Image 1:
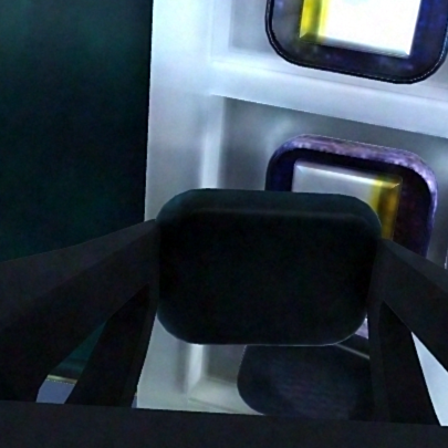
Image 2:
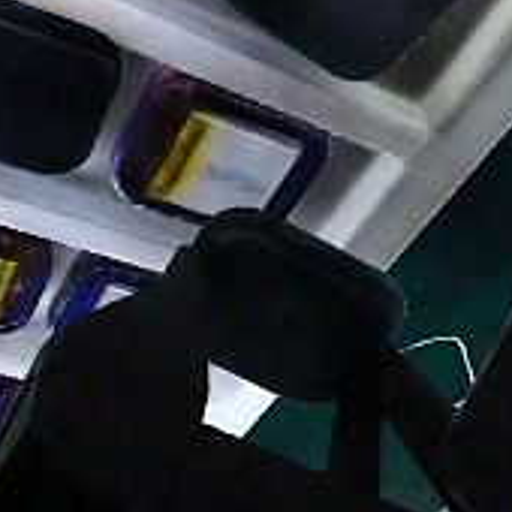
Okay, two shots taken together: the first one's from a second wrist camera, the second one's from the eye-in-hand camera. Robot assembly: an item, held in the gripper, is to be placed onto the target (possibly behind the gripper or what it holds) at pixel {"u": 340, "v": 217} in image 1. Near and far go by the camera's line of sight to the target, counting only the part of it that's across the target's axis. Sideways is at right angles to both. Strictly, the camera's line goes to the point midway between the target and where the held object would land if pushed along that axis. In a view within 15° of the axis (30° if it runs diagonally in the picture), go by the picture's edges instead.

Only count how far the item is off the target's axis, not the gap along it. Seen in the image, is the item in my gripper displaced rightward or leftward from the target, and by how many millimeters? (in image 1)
Leftward, 10 mm
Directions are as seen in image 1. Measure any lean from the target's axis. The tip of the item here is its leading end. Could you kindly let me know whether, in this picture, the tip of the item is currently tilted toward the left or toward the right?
The tip is tilted toward the left.
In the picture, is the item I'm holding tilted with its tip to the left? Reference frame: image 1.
Yes
